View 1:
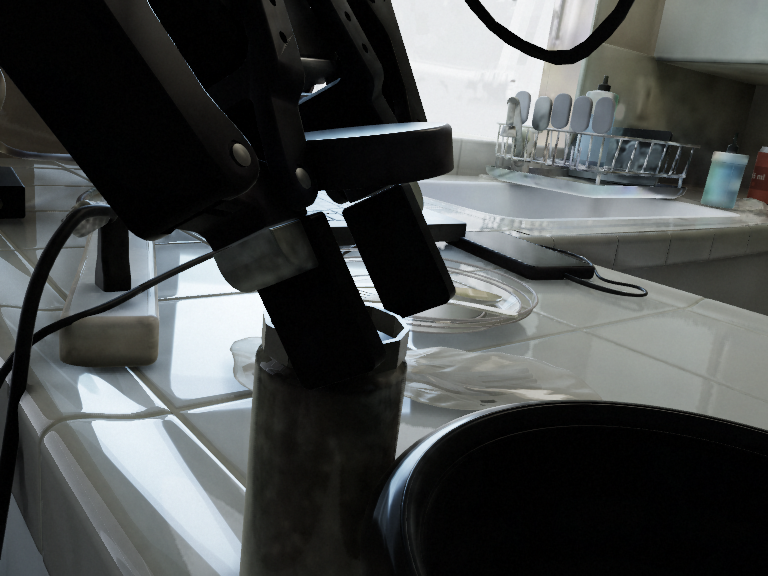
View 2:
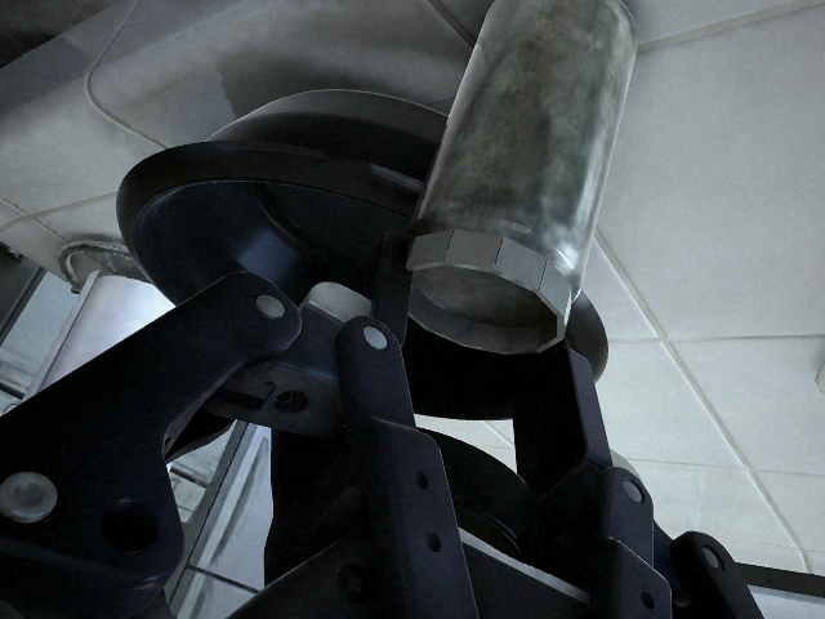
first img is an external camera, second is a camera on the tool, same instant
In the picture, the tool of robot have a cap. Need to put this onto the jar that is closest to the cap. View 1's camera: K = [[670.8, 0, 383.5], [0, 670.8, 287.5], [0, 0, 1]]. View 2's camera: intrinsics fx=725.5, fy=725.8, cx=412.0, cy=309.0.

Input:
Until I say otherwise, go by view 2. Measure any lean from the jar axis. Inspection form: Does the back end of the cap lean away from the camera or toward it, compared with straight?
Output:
The back end leans 11.7° toward the camera.
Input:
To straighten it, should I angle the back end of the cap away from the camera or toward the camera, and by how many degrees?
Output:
Away from the camera, 11.7 degrees
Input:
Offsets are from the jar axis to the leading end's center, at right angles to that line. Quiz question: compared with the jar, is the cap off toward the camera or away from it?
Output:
Away from it
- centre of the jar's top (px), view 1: (336, 319)
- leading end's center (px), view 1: (364, 176)
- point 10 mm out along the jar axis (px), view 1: (340, 283)
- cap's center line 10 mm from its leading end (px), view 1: (360, 135)
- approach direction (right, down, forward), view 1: [-0.12, 0.96, 0.27]
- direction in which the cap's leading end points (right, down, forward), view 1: [0.09, 0.95, 0.28]
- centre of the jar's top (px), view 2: (476, 312)
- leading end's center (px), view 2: (426, 485)
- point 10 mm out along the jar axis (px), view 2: (464, 352)
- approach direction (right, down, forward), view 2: [0.29, -0.85, 0.43]
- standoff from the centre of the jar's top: 38 mm
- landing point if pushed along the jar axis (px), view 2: (475, 318)
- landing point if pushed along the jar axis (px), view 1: (348, 320)
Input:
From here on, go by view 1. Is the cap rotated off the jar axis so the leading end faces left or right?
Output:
right
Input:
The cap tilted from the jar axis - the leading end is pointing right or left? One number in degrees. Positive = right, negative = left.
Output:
11.7
